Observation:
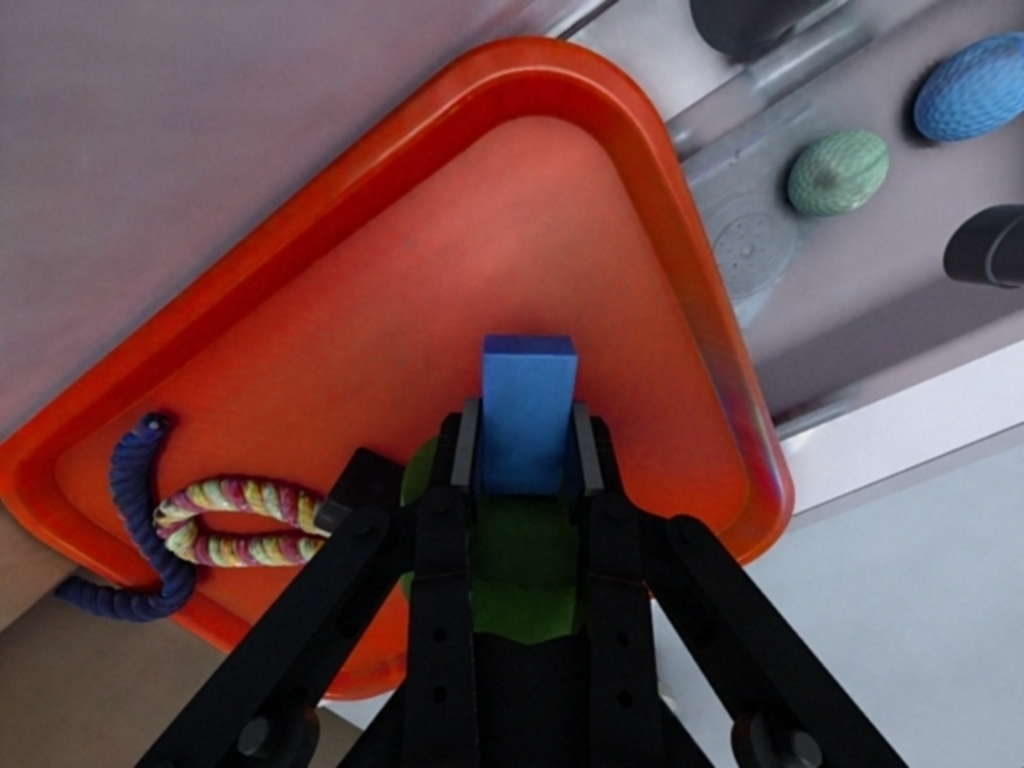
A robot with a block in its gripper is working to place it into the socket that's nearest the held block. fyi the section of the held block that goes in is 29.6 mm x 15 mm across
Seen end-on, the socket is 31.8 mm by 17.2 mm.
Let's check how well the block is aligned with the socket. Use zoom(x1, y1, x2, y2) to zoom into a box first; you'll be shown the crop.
zoom(380, 310, 620, 550)
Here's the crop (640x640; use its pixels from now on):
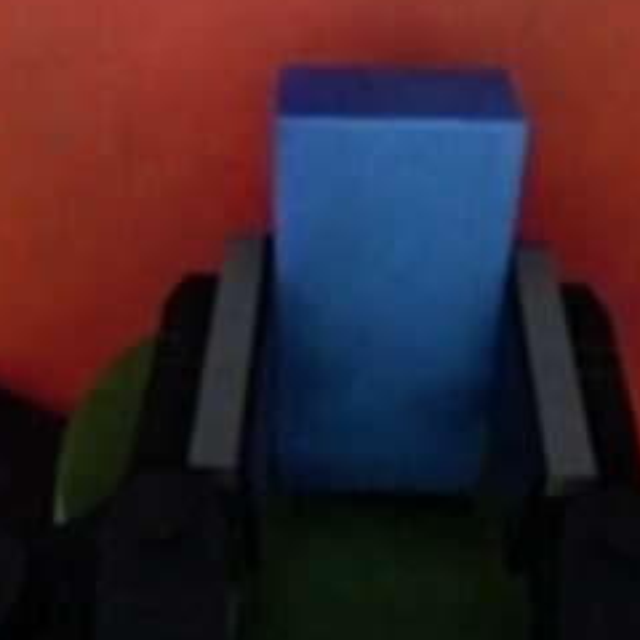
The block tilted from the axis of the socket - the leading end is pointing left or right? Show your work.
Leading end at (375, 457)
50 mm back along its center line: (391, 169)
If it were straight, that would be at (447, 161)
The difference has a component of 52.1 px left
At about 7.86 px/mm, that's 52.1 / 7.86 = 6.6 mm
Its back end leans asin(6.6 / 50) = 8° that way, so its leading end points right
Answer: Right
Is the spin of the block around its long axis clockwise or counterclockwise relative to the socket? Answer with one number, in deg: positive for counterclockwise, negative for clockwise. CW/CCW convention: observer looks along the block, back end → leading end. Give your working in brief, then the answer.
Across its leading end, its midline runs from (278, 454) to (472, 459)
Matched to the socket, that would run from (278, 453) to (472, 461)
So it's rolled about 1° counterclockwise
Answer: 1
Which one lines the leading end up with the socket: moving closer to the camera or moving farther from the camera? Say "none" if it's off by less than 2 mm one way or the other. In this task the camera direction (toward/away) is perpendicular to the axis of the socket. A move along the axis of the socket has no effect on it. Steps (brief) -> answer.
Leading end at (375, 457), socket at (370, 462)
Gap along the axis ≈ 3.3 mm
Pushed straight in, it lands at (371, 473)
Its miss has a component of 10.9 px closer to the camera
Scale that way ≈ 4.38 px/mm
Offset = 10.9 / 4.38 = 2.5 mm
Answer: Farther
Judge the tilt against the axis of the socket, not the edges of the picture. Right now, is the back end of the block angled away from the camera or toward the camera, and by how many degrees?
Toward the camera, 6 degrees
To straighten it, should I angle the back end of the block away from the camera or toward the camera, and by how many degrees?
Away from the camera, 6 degrees
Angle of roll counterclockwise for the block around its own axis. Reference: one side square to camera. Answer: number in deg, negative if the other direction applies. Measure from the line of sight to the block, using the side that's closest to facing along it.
3
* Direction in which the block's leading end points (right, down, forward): [-0.03, 0.86, 0.51]
